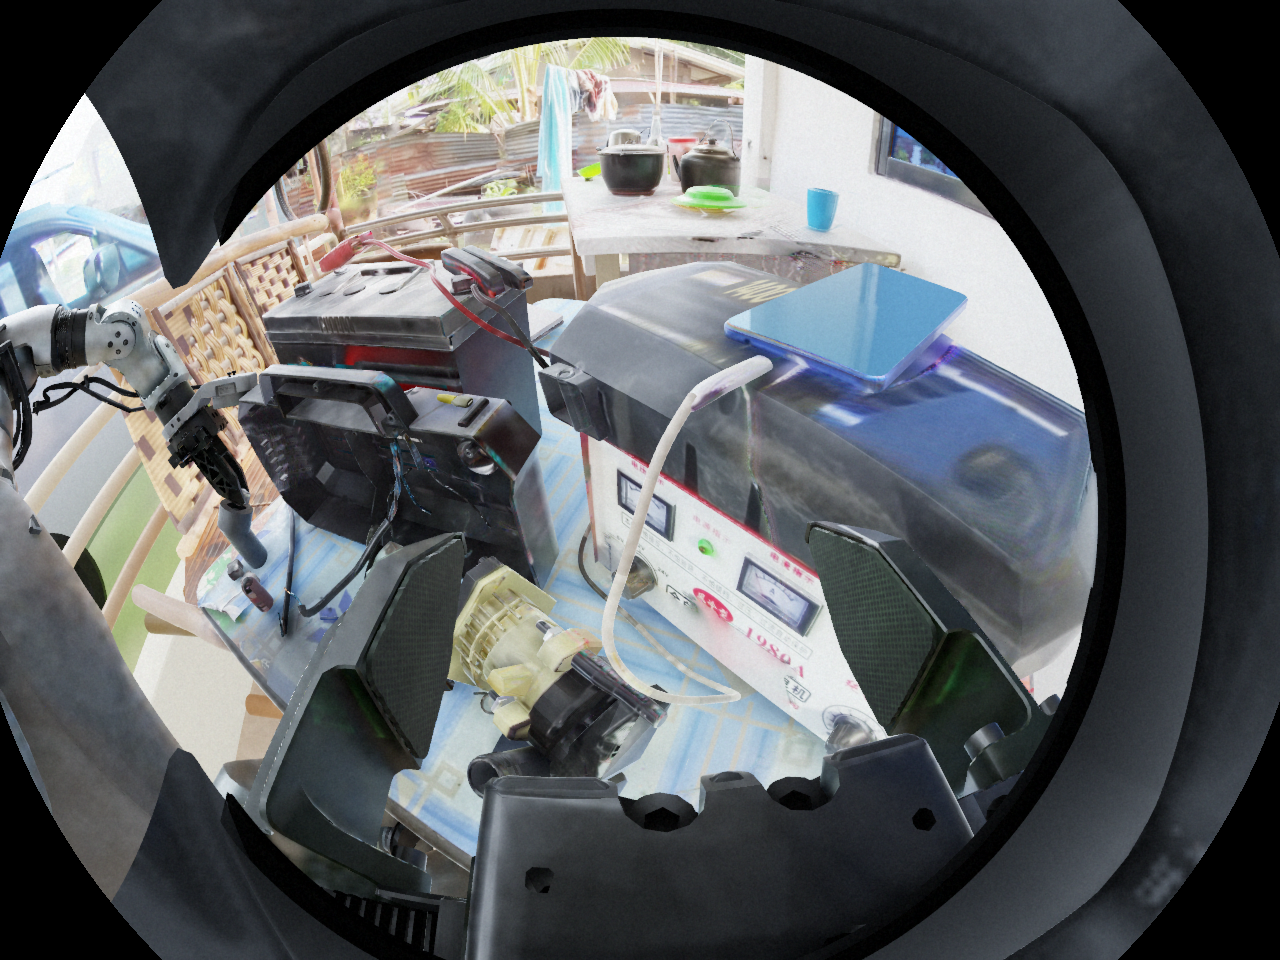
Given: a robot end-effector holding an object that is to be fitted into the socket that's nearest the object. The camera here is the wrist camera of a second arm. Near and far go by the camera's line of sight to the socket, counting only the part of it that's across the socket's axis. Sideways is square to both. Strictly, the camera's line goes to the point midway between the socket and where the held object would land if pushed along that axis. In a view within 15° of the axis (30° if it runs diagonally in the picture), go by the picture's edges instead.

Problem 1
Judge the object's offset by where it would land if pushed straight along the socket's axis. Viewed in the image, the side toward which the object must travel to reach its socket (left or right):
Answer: Left

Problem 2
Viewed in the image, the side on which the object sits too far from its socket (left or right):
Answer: Right
